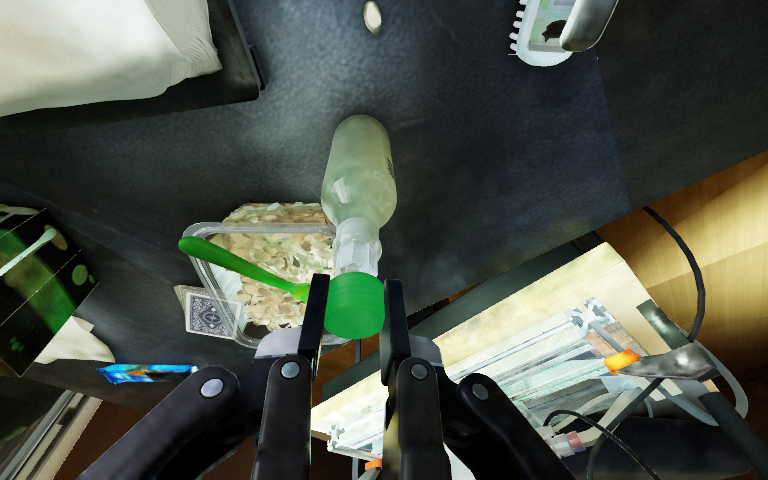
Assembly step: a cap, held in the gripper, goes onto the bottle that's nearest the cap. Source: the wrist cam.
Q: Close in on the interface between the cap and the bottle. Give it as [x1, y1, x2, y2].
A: [290, 230, 410, 350]
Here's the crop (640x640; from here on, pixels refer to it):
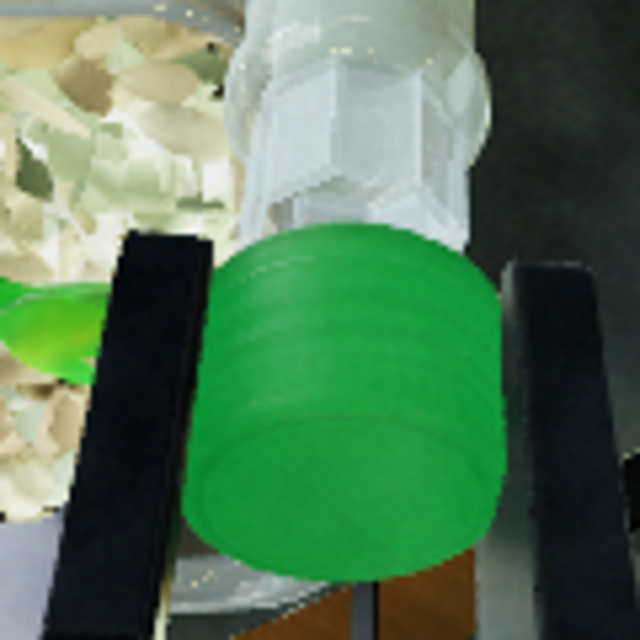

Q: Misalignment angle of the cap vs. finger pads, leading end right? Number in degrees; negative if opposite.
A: -1

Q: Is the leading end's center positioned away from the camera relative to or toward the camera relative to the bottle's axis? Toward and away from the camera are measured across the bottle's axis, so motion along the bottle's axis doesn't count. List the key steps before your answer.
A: Leading end at [348, 311], bottle at [351, 247]
Gap along the axis ≈ 8.7 mm
Pushed straight on, it lands at [351, 234]
Its miss has a component of 13.1 px toward the camera
Scale that way ≈ 7.98 px/mm
Offset = 13.1 / 7.98 = 1.6 mm
Answer: toward

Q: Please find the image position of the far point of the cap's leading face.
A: [344, 403]

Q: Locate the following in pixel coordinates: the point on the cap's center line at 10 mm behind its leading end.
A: [345, 413]

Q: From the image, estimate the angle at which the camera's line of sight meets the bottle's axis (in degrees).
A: 47 deg

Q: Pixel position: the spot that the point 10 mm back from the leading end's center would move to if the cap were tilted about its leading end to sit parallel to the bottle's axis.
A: [343, 411]
